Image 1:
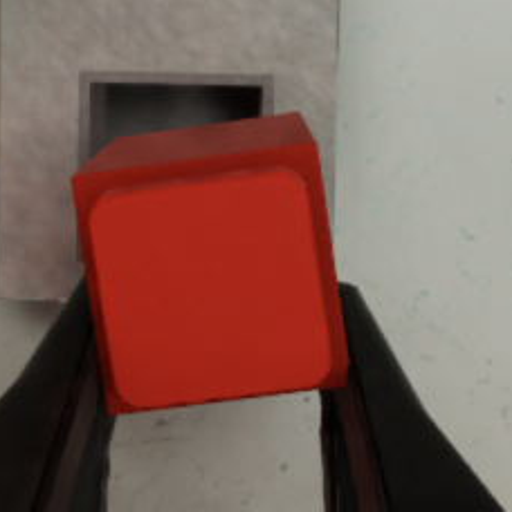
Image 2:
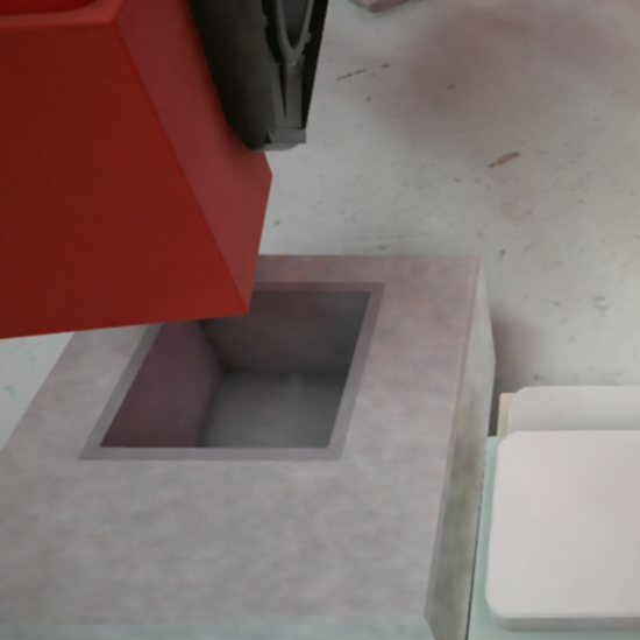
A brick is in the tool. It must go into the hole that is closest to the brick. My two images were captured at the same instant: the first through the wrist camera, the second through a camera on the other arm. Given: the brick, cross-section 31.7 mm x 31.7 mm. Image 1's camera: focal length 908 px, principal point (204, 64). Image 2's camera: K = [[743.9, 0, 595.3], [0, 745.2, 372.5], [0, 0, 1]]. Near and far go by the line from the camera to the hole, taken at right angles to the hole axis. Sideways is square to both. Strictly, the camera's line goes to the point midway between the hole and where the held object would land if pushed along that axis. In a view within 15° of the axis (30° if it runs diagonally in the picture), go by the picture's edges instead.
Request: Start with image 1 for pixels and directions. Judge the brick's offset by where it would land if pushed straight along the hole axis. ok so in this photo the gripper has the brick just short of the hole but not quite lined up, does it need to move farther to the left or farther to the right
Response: farther to the left

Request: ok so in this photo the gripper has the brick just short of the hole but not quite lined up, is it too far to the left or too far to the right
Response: too far to the right

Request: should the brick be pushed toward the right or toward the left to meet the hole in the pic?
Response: toward the left

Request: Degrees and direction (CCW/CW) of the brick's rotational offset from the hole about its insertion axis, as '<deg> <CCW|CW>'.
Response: 10 CCW

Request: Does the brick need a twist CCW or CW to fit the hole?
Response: It needs a 10° twist CW.

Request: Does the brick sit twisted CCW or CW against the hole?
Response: It sits twisted 10° CCW.

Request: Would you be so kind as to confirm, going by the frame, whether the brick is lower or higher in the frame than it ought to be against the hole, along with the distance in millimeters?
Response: Lower, 5 mm

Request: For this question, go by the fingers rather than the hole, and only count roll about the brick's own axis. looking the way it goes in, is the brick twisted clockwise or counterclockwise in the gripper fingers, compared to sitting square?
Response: counterclockwise

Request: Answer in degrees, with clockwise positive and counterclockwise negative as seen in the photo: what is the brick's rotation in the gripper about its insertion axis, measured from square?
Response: -10°
